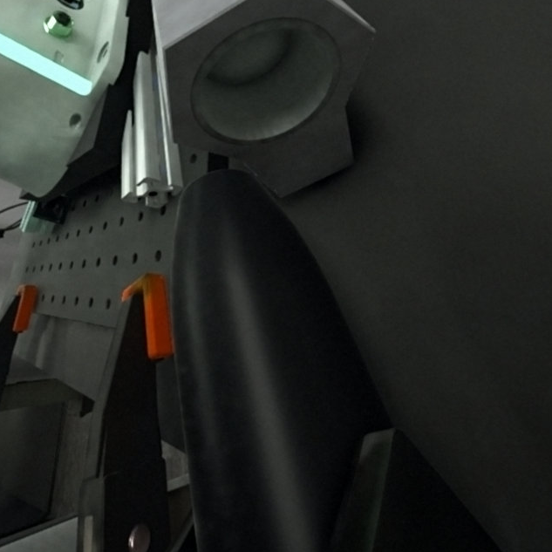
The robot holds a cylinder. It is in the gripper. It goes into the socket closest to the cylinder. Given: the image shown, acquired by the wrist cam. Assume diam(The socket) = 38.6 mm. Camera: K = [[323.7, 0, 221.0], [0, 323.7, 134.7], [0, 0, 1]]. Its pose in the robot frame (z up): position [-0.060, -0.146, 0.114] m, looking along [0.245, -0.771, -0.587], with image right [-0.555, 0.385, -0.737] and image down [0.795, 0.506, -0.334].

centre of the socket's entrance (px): [267, 91]
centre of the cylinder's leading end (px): [218, 191]
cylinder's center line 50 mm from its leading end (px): [274, 389]
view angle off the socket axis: 44°
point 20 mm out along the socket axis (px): [293, 143]
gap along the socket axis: 11 mm
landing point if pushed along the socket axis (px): [211, 163]
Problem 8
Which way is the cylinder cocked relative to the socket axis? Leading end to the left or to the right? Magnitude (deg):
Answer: left, 1°
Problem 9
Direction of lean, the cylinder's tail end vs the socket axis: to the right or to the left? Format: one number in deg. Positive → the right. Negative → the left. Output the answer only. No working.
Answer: 1
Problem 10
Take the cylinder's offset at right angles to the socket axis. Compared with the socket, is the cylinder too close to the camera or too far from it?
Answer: Too far
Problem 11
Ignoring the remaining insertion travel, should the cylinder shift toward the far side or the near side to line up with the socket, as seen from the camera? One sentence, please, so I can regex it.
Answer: It should shift toward the near side.
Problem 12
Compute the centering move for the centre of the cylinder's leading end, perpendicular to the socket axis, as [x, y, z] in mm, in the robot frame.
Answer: [-30.3, 8.6, 5.5]
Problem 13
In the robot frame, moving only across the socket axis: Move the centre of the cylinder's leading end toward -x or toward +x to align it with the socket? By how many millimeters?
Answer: -x, 30 mm
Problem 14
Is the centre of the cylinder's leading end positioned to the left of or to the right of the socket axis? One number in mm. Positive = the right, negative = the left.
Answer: -23
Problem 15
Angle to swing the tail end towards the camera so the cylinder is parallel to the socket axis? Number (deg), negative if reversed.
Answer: 1
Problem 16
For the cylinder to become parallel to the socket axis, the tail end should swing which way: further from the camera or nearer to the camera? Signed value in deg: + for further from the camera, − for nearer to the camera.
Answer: -1
